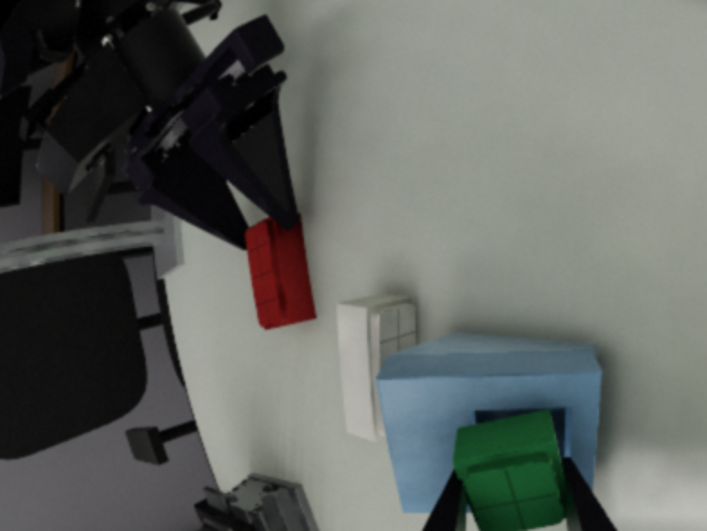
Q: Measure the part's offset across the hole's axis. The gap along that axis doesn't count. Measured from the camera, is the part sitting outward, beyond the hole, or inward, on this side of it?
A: Inward

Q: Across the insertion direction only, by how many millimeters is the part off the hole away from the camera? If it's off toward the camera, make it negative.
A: -2.6 mm

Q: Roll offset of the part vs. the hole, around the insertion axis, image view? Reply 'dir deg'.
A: ccw 11.4

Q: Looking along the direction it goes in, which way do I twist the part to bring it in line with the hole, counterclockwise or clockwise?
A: Twist it 11.4° clockwise.

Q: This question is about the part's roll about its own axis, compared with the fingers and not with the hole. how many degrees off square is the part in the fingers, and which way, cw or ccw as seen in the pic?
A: 12.7° ccw

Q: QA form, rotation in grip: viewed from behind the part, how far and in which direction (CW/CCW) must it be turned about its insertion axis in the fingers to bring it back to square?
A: 12.7° CW

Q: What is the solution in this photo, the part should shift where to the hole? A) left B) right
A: B
